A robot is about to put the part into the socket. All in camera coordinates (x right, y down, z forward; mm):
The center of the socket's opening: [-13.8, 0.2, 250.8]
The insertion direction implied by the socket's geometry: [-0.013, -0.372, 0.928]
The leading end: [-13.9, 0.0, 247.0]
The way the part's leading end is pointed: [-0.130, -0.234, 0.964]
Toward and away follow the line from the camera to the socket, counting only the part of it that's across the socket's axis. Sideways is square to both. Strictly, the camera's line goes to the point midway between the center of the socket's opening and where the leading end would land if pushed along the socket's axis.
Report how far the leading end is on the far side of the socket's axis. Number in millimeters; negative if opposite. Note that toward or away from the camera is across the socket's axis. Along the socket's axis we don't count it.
-2
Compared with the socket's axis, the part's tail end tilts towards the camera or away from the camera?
towards
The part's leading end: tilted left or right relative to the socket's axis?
left
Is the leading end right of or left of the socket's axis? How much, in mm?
0 mm
